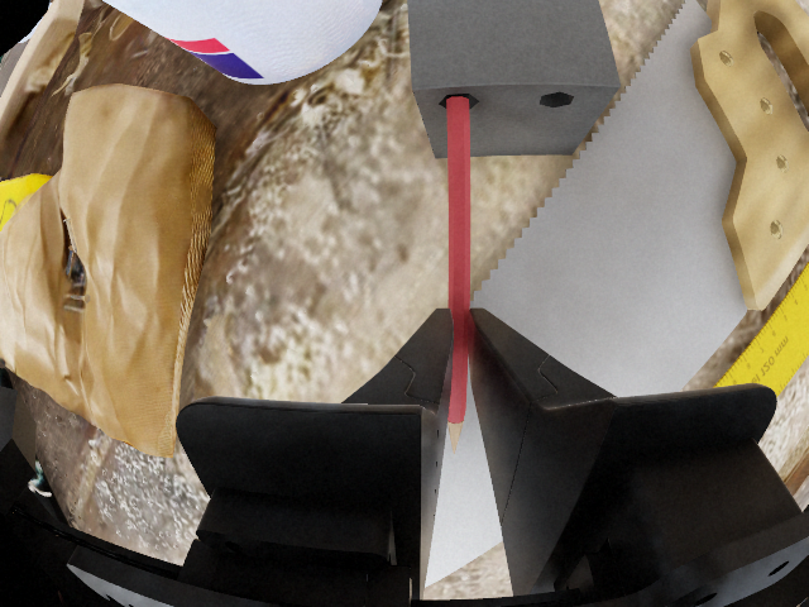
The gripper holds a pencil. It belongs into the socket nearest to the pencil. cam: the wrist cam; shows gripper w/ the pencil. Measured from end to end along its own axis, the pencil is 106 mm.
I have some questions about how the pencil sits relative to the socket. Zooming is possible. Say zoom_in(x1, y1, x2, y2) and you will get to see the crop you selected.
zoom_in(400, 60, 540, 200)
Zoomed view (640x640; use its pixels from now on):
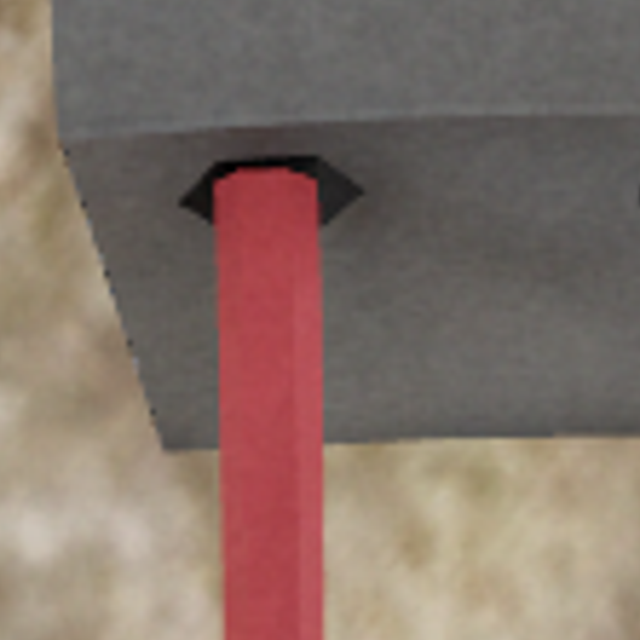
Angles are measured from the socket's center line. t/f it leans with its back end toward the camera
false
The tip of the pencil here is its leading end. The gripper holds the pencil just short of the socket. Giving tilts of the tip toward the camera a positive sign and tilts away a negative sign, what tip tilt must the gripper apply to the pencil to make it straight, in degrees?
-11°
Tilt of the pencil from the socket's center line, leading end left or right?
Right
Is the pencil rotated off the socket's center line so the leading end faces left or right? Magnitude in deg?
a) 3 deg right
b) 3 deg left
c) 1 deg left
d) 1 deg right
a
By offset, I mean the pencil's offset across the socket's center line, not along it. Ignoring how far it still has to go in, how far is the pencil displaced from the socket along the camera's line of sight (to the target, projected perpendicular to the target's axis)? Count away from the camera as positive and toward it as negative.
-3.3 mm
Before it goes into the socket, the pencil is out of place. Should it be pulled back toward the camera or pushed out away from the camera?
Pushed out
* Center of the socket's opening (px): (271, 196)
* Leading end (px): (266, 181)
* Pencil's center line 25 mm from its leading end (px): (273, 594)
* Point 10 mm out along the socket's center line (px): (283, 344)
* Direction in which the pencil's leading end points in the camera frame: [-0.01, -0.97, -0.23]
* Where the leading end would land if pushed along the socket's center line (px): (265, 173)
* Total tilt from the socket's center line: 11 deg
